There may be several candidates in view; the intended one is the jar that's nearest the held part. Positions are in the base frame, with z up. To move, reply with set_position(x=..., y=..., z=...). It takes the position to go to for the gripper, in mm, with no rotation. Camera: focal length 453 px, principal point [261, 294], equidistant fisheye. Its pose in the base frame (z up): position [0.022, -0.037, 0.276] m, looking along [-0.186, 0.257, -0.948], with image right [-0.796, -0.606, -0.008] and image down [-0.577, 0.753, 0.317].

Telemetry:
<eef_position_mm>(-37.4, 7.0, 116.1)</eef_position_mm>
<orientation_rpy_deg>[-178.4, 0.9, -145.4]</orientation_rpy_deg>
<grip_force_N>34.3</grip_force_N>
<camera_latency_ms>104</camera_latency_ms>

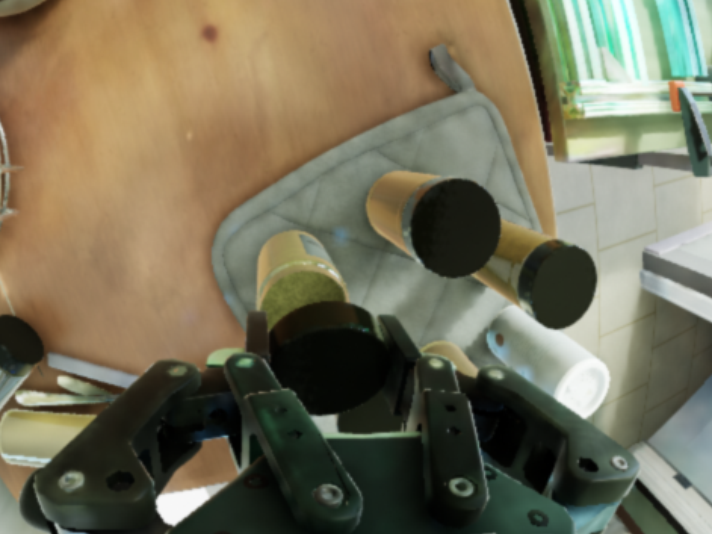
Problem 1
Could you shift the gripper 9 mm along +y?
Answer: set_position(x=-37.4, y=16.0, z=116.1)

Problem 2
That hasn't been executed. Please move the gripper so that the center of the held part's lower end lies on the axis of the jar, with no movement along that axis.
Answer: set_position(x=-34.6, y=9.5, z=116.1)
